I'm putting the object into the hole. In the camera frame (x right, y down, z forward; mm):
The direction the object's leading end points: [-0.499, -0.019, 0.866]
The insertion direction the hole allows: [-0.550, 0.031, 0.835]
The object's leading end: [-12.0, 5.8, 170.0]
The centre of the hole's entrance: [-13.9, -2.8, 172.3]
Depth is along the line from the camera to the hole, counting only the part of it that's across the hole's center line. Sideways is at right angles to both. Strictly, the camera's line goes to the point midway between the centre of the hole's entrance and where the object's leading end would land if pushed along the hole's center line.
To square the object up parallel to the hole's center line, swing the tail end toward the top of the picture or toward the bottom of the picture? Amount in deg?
Up, 3°

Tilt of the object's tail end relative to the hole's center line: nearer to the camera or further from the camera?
Nearer

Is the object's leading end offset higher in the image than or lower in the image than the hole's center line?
Lower
